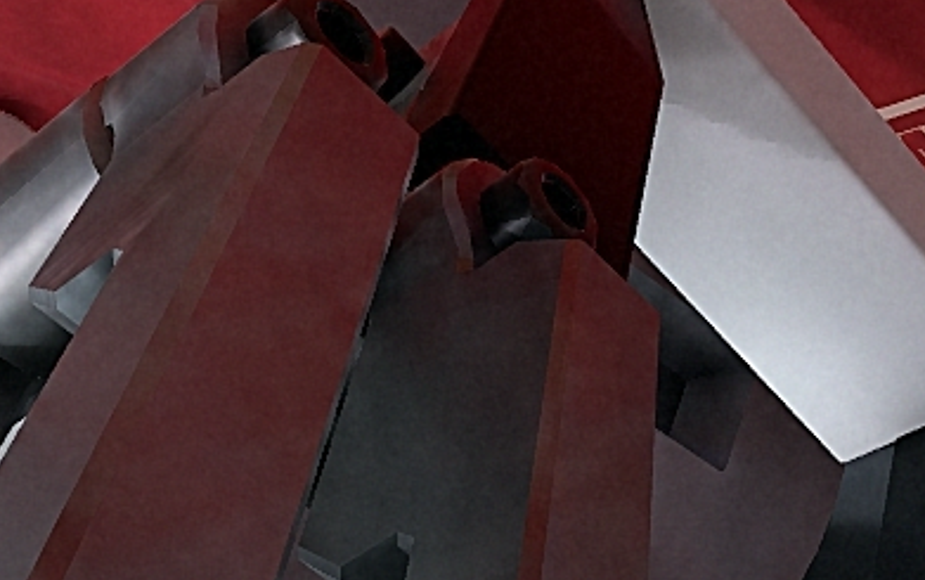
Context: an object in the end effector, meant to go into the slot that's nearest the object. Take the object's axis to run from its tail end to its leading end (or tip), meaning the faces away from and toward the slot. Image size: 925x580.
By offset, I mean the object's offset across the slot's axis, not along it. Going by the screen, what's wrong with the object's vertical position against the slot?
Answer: It's low

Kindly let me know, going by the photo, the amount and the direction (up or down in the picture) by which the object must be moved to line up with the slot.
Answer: Up, 1.3 mm

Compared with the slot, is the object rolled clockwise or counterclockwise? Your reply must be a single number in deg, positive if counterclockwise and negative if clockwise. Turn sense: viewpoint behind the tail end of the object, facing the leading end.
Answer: -10.6

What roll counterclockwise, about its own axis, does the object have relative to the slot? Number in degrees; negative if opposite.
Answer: -10.6
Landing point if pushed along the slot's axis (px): (540, 312)

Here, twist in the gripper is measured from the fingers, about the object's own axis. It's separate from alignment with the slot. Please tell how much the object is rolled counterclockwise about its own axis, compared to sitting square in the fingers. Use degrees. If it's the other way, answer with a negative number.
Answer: +0.4
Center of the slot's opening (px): (565, 289)

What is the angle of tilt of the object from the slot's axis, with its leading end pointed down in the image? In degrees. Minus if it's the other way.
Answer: +6.0

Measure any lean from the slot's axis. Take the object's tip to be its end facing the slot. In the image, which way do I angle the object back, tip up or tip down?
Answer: Tip up

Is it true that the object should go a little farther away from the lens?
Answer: Yes

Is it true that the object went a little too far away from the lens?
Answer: No
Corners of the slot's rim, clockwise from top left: (393, 89), (760, 358), (724, 474), (327, 205)

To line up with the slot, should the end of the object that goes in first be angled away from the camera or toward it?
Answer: away
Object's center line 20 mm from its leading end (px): (856, 164)
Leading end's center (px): (690, 254)
